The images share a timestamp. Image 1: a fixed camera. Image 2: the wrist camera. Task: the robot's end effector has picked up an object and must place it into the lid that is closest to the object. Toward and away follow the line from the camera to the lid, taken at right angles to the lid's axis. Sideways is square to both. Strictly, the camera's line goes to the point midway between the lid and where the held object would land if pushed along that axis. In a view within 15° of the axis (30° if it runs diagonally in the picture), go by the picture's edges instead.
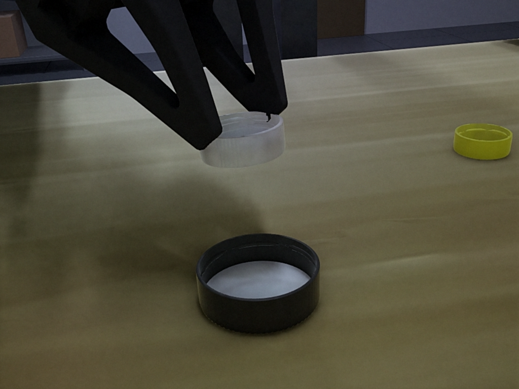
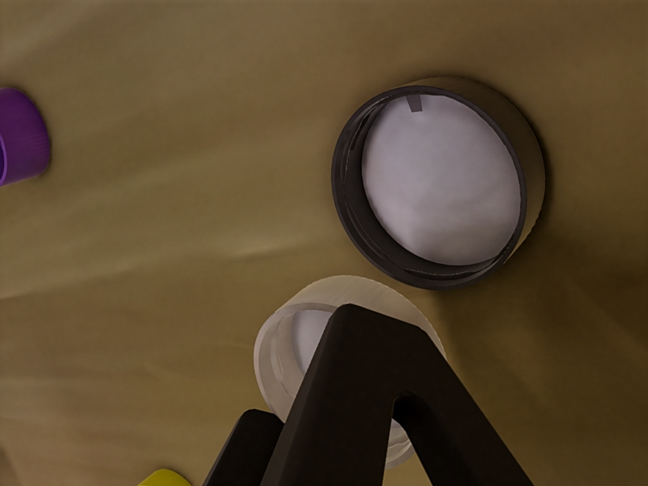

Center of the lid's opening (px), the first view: (257, 263)
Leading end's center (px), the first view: (243, 153)
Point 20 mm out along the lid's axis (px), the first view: (255, 212)
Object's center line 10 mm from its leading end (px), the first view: (239, 126)
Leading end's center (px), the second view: (364, 354)
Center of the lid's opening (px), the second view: (420, 193)
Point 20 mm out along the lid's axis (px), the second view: (372, 224)
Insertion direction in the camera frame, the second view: [0.54, -0.34, 0.77]
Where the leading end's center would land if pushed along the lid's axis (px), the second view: (444, 277)
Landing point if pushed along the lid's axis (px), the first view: (248, 237)
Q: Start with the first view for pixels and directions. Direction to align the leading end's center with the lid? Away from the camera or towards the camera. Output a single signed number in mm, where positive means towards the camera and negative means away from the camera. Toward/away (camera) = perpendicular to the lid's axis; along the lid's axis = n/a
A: 18.3
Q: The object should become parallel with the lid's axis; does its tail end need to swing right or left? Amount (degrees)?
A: Right, 3 degrees
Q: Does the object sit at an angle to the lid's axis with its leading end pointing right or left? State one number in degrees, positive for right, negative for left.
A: 3
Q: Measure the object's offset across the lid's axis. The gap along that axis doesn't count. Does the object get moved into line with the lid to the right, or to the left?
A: right
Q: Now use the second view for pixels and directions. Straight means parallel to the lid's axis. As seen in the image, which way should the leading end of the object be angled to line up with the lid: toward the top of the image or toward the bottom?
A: bottom
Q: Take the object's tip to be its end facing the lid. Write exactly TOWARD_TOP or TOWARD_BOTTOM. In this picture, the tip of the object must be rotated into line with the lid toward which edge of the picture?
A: TOWARD_BOTTOM
